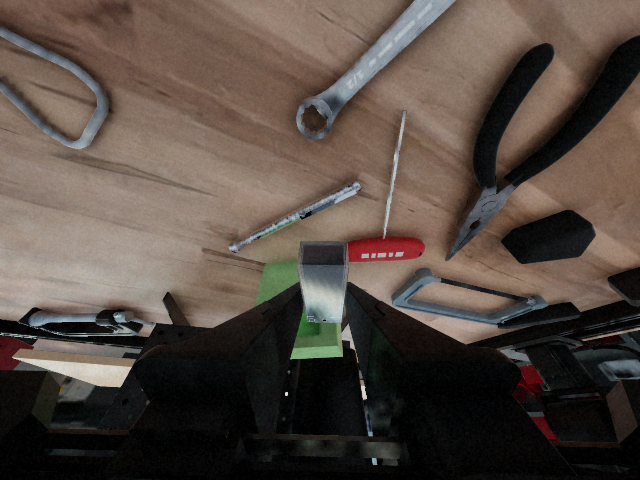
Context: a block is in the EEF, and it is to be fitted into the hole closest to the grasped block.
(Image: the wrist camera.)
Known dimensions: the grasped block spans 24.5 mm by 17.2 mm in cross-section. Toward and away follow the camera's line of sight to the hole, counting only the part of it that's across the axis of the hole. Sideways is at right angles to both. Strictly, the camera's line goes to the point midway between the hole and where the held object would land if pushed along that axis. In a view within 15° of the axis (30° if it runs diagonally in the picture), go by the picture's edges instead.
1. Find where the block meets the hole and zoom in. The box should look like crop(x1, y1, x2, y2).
crop(240, 200, 420, 380)
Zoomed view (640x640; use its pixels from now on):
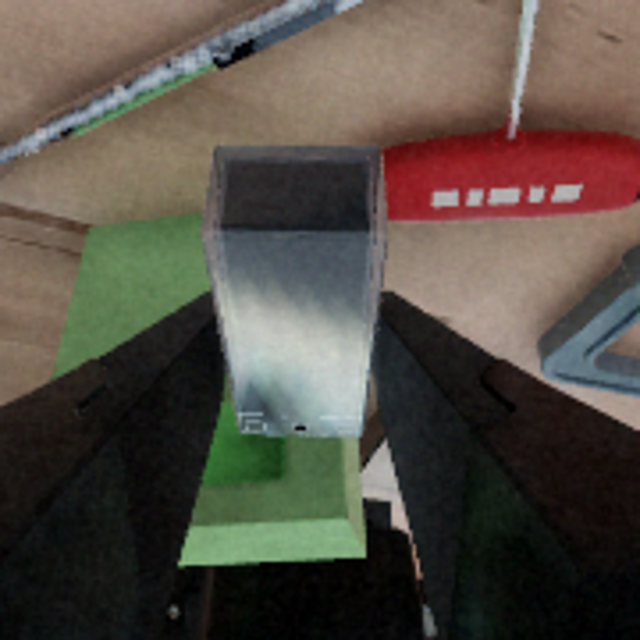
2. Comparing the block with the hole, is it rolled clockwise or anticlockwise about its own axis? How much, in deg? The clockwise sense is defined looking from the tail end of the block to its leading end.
1.7° clockwise
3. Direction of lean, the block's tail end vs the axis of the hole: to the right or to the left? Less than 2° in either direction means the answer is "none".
Right
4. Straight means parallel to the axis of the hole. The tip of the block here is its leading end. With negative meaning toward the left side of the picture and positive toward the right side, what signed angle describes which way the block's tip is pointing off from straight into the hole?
-9.5°
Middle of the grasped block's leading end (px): (301, 394)
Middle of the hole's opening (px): (230, 440)
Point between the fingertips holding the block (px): (299, 301)
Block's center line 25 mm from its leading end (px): (299, 331)
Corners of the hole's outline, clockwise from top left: (181, 405), (286, 396), (285, 480), (172, 487)
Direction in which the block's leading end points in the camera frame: [0.03, 0.71, 0.71]
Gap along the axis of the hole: 20.9 mm
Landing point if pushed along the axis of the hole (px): (319, 433)
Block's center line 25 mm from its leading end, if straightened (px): (274, 336)
